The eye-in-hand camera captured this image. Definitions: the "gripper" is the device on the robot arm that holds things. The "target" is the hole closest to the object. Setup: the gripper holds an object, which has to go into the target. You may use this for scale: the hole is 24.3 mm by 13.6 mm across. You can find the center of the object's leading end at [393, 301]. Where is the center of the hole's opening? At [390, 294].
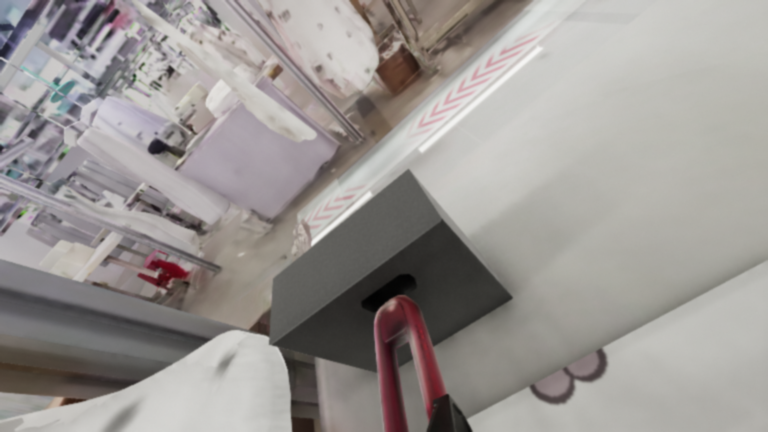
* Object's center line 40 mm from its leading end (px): [416, 423]
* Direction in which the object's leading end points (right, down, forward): [-0.13, -0.57, 0.81]
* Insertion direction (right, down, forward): [-0.25, -0.61, 0.75]
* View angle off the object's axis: 53 degrees
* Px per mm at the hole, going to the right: 2.5
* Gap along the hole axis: 4 mm
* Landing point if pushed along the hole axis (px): [391, 293]
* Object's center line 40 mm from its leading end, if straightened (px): [434, 422]

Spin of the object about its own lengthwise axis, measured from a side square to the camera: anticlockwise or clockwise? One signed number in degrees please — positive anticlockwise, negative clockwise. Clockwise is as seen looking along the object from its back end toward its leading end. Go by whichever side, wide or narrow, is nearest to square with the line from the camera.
32

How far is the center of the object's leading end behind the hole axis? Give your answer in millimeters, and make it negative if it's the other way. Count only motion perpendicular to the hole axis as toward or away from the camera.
0

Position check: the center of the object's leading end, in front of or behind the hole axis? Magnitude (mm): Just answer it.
0 mm

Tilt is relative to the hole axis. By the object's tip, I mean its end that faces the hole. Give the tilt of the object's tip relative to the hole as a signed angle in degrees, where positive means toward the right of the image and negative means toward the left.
+6°

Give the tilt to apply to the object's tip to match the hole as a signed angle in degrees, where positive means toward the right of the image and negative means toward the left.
-6°

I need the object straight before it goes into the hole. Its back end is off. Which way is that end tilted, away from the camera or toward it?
Toward the camera.

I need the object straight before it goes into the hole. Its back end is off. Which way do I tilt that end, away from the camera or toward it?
Away from the camera.
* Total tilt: 9 degrees
